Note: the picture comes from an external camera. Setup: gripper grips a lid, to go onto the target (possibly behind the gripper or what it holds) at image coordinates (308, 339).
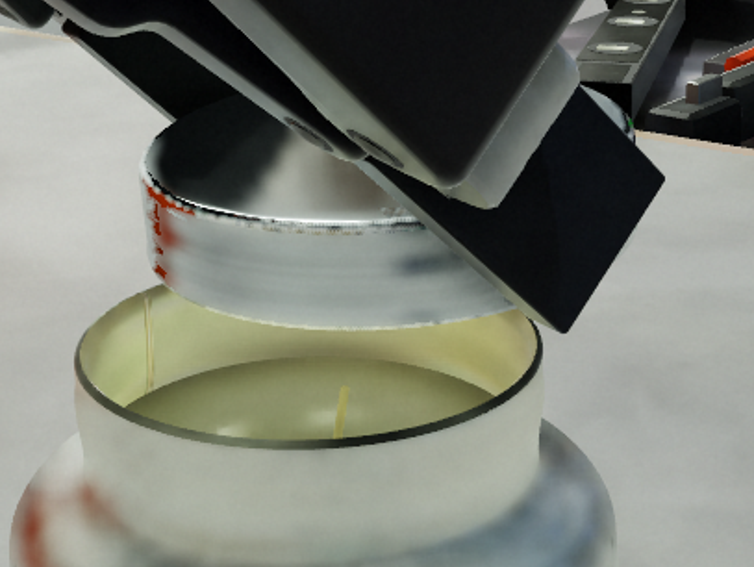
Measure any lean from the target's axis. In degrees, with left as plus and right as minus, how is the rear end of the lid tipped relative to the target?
+4°

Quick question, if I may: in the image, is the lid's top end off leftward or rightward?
It is off 4° leftward.

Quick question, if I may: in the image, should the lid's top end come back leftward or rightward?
It should come back 4° rightward.

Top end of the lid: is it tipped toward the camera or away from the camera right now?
toward

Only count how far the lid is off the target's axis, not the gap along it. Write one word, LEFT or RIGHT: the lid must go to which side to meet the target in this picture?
LEFT

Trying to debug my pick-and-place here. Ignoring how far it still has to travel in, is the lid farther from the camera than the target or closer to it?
Farther
